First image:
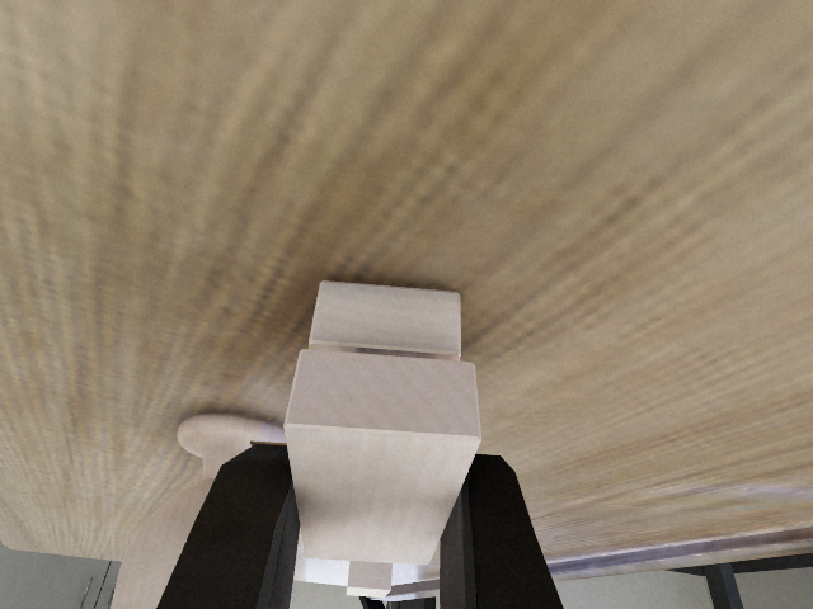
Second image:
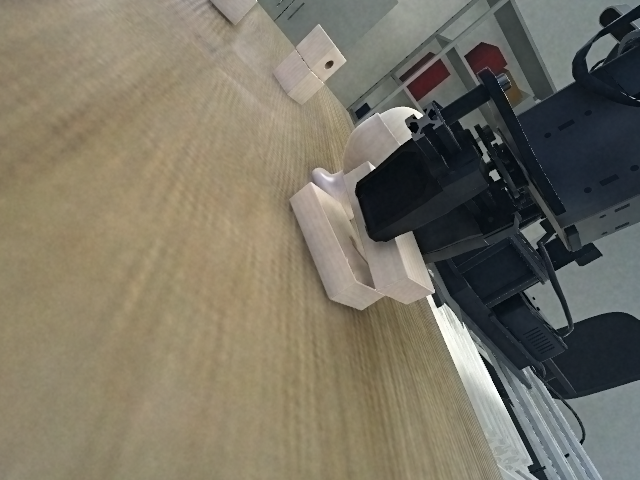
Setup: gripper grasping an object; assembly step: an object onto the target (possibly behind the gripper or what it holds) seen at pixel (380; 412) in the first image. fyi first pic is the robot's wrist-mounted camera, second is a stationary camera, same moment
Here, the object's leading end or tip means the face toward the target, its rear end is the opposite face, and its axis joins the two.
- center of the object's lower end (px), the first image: (378, 441)
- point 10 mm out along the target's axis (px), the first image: (376, 454)
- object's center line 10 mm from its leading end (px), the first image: (375, 488)
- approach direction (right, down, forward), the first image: [0.05, -0.82, 0.57]
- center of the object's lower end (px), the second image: (373, 239)
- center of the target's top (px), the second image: (347, 236)
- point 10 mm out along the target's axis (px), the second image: (364, 224)
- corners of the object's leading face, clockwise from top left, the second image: (341, 176), (371, 200), (406, 305), (375, 291)
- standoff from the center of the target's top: 10.5 mm
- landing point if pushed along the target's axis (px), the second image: (355, 251)
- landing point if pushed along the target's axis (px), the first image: (382, 395)

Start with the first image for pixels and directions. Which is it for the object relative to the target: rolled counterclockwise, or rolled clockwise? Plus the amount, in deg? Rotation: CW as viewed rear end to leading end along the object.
clockwise, 1°

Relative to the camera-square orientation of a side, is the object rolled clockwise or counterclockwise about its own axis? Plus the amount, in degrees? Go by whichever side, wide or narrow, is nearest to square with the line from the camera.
clockwise, 1°

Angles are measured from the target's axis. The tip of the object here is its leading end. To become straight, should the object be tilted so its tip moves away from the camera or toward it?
It should be tilted so its tip moves toward the camera.

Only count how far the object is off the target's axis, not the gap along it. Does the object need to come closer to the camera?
No.
